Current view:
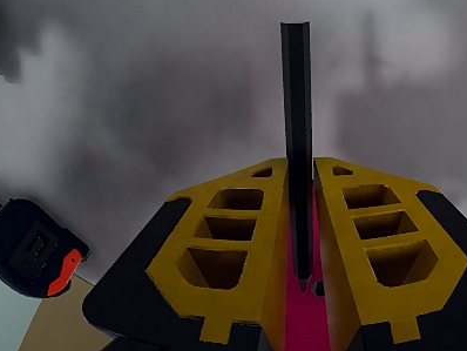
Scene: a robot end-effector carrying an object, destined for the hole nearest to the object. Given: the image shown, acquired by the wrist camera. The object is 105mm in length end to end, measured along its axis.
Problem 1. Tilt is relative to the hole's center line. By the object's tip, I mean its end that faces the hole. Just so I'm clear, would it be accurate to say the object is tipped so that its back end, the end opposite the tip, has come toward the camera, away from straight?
No
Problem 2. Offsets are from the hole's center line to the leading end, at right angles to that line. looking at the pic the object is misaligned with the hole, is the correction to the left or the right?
to the right
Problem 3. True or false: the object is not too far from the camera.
True
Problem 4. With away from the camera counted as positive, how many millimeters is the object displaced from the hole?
-4.0 mm
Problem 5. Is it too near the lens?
Yes
